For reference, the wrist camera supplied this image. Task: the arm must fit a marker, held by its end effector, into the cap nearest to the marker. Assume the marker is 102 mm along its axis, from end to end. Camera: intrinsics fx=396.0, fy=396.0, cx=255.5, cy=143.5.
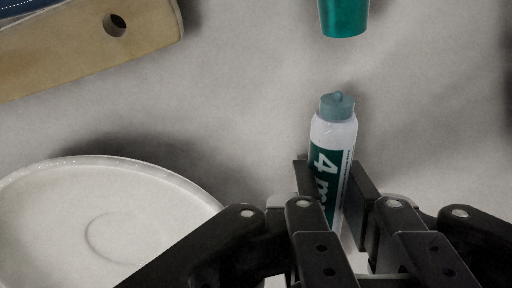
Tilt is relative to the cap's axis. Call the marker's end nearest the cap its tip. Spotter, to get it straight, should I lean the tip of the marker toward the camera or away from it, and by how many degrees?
Toward the camera, 5°

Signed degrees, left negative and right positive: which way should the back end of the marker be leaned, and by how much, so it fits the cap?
+8°

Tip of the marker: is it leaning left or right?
Right.

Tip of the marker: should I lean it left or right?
Left.

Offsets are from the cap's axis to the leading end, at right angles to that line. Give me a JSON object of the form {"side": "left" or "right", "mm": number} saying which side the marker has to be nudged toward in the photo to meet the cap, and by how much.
{"side": "right", "mm": 2}

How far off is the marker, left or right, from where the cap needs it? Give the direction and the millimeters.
2 mm left

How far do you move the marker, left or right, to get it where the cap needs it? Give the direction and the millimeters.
2 mm right
